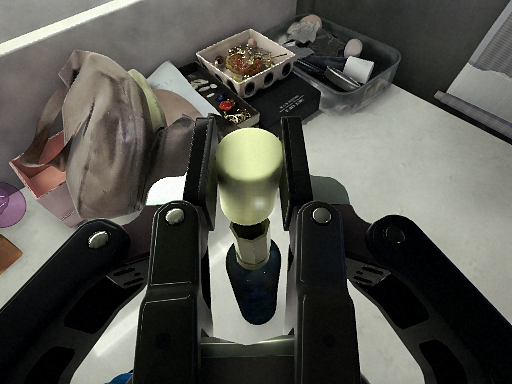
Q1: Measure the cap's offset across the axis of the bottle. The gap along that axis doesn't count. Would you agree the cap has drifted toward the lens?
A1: No

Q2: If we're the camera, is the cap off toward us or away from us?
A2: away from us

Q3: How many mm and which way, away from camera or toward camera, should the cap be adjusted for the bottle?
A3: 2.5 mm toward the camera.

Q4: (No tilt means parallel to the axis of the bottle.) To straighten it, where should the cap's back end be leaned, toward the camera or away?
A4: It should be leaned away from the camera.

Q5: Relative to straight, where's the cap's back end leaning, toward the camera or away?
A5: It's leaning toward the camera.

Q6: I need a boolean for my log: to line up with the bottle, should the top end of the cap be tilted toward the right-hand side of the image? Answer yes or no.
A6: no
